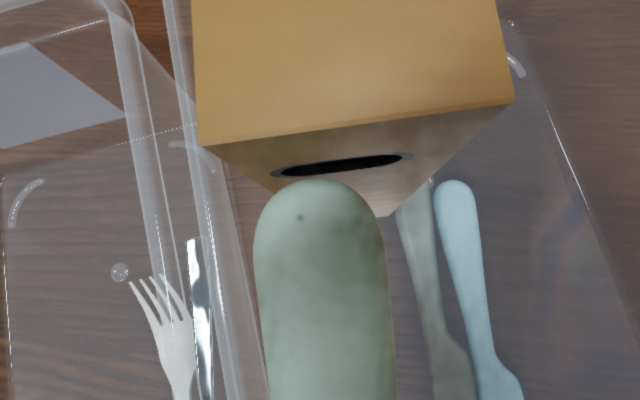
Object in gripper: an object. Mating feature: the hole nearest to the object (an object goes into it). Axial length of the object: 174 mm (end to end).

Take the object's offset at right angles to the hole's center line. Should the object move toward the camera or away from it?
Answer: away
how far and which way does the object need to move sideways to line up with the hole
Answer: 5.9 mm right
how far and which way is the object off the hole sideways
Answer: 5.9 mm left
